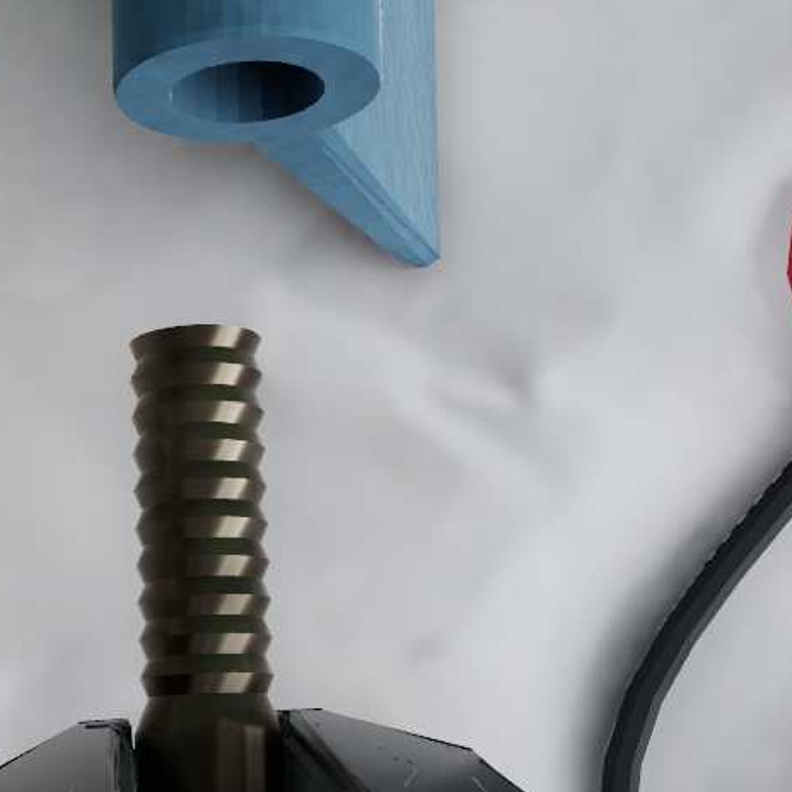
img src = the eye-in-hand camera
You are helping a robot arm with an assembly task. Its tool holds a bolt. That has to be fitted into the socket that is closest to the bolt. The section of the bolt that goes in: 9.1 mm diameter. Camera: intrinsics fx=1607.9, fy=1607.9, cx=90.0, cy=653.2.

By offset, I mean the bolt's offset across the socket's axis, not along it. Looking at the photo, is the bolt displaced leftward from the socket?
Yes

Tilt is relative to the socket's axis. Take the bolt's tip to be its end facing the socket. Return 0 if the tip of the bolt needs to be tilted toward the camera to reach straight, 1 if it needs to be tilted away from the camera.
0

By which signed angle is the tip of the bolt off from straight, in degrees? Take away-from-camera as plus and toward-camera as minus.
+1.6°

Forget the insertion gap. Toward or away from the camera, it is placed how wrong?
Too much toward the camera
